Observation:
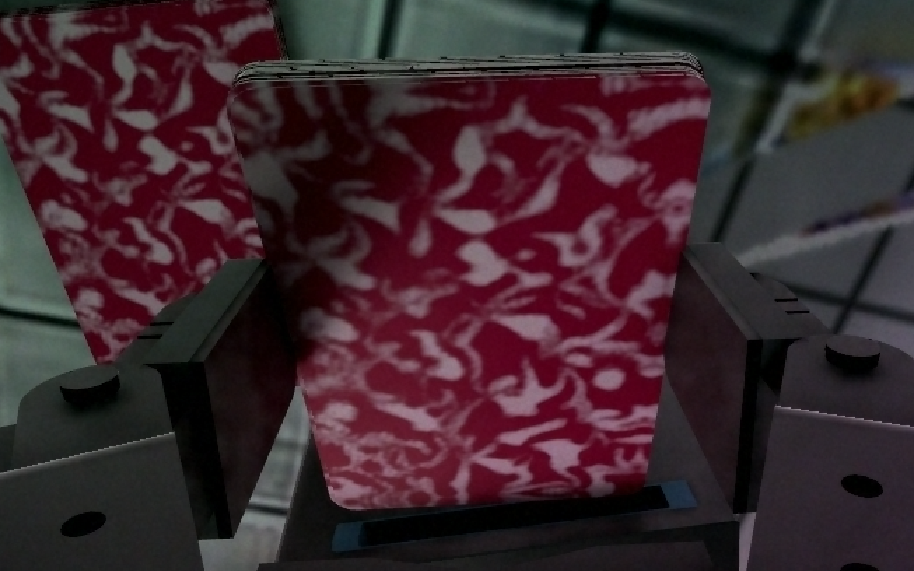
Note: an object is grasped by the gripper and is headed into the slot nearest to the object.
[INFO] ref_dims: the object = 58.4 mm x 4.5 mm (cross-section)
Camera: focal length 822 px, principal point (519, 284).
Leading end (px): (488, 493)
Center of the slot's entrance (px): (512, 515)
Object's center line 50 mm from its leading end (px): (480, 302)
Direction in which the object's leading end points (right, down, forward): [0.00, 0.74, 0.67]
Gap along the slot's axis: 6.4 mm
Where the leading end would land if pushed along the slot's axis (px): (492, 517)
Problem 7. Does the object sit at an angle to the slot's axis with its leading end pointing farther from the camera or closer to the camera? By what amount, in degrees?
Farther, 14°
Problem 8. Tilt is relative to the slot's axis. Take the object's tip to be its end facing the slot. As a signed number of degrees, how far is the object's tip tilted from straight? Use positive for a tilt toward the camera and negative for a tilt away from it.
-14°
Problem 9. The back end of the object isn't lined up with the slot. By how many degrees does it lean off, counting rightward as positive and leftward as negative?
+5°
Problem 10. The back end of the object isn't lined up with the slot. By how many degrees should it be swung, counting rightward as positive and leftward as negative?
-5°
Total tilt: 15°
